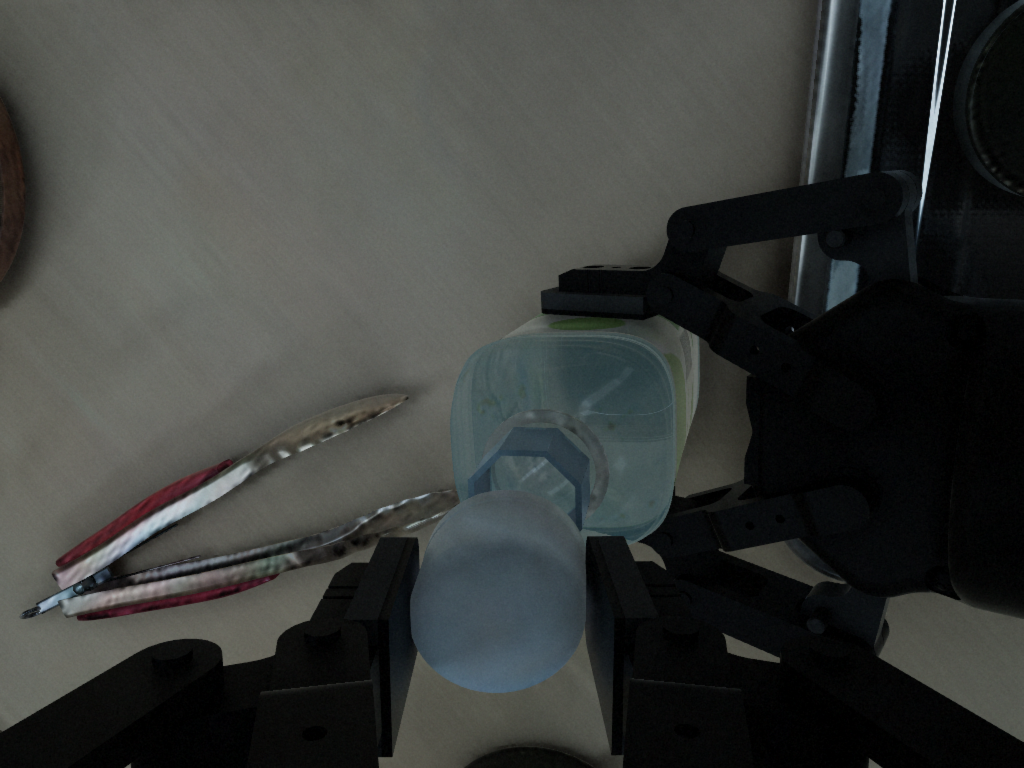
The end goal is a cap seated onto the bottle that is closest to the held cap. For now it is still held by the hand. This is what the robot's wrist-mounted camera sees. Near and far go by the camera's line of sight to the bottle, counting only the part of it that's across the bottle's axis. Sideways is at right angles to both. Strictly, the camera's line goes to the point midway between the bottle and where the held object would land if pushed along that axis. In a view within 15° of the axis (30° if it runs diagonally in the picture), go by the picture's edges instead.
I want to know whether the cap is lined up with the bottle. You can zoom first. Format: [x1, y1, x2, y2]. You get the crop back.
[380, 380, 690, 690]
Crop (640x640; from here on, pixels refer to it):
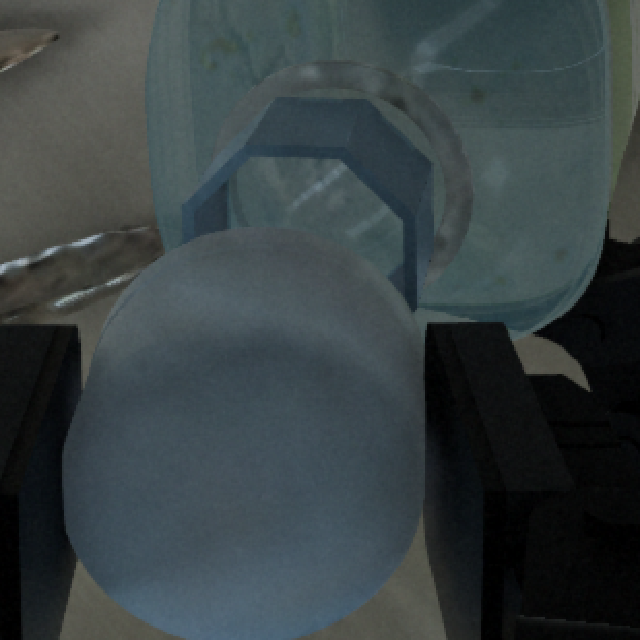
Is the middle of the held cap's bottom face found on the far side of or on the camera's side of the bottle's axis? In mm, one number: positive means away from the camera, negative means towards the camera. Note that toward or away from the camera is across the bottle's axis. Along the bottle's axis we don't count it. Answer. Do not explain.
3.0
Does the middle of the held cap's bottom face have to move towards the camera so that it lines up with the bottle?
yes
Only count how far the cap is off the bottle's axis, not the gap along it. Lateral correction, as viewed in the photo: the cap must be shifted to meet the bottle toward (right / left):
Left
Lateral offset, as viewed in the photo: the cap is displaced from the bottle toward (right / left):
Right
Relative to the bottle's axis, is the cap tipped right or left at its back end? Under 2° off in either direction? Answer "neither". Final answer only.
right
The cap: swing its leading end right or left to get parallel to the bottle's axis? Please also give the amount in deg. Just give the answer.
right, 11.9°
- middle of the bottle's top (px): (299,257)
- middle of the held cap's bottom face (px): (260,377)
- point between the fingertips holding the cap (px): (253,451)
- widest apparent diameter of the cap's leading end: 333 px
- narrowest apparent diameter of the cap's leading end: 294 px
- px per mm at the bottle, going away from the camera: 8.4
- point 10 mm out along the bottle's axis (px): (282,295)
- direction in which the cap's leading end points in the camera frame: [-0.01, -0.30, 0.96]
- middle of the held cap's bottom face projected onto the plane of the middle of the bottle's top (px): (300,285)
